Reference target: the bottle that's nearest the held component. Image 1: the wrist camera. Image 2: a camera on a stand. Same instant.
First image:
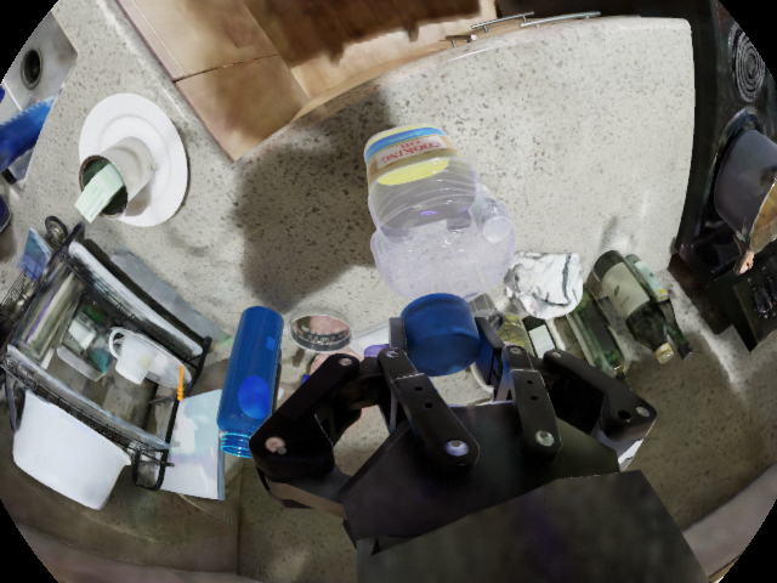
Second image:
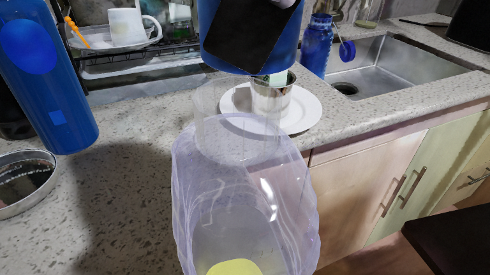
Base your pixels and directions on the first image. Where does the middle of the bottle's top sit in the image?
(467,309)
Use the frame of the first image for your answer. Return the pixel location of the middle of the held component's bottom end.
(435,317)
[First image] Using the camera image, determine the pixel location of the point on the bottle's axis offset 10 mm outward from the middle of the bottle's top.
(471,322)
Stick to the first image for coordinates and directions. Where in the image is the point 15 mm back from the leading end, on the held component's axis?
(439,339)
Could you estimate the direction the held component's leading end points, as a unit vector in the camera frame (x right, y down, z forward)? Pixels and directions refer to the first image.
[-0.05, -0.71, 0.70]
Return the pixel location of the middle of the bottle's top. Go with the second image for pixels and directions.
(238,95)
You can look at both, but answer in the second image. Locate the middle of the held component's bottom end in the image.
(248,57)
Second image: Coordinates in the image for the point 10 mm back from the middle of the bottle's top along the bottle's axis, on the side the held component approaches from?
(238,72)
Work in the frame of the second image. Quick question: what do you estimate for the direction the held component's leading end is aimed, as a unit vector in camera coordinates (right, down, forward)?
[-0.03, 0.79, 0.61]
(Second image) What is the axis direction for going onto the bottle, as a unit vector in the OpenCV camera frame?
[-0.02, 0.78, 0.63]
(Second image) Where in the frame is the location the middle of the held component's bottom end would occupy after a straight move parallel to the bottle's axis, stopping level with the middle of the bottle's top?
(247,72)
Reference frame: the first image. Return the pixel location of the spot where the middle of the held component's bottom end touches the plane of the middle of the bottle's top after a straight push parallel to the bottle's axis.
(433,308)
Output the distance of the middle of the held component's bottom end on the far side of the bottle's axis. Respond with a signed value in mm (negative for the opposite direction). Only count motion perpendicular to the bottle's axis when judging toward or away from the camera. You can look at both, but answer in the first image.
-10.1
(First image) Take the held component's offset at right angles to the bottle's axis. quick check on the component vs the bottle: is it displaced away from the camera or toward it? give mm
toward the camera, 10.1 mm
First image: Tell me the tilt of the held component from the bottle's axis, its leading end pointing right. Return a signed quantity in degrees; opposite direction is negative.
1
